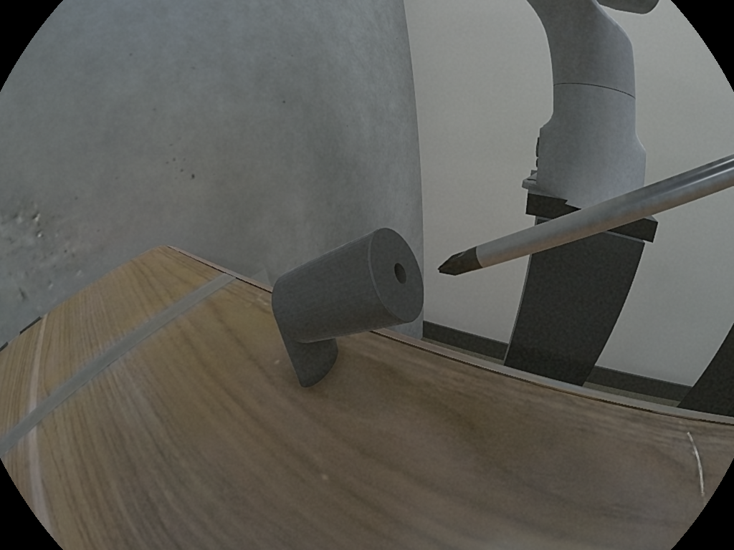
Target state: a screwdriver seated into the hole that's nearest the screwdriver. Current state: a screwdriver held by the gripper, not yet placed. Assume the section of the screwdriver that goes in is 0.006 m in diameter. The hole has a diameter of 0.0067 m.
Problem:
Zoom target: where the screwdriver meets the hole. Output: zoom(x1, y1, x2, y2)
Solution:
zoom(320, 160, 510, 350)
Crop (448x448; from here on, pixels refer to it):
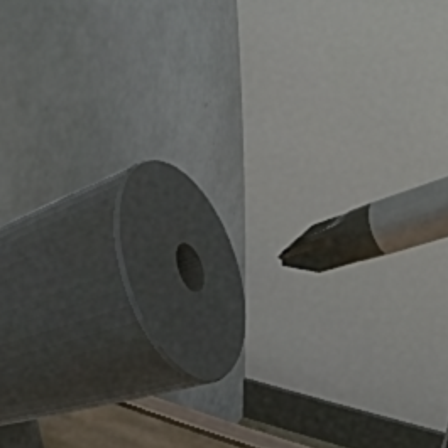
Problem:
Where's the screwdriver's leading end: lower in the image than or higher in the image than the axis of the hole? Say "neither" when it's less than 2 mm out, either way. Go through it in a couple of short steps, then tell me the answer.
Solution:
Leading end at (282, 259), hole at (190, 267)
Gap along the axis ≈ 11.9 mm
Pushed straight in, it lands at (199, 285)
Its miss has a component of 19.7 px toward the bottom of the picture
Scale that way ≈ 7.77 px/mm
Offset = 19.7 / 7.77 = 2.5 mm
Answer: Lower
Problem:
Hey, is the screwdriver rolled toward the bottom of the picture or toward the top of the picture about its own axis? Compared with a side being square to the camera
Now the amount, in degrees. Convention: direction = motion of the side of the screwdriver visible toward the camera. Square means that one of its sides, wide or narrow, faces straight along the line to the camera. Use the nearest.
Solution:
18° down
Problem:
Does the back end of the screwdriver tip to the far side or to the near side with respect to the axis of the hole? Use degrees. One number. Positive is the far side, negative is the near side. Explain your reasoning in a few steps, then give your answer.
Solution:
If it were straight, the screwdriver would be seen about 70° from end-on
It's seen about 57° from end-on
Its back end leans 70 - 57 = 13° to the near side, so its leading end points to the far side
Answer: -13
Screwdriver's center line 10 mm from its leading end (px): (352, 237)
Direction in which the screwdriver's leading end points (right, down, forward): [-0.63, 0.23, 0.74]
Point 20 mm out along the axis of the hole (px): (335, 219)
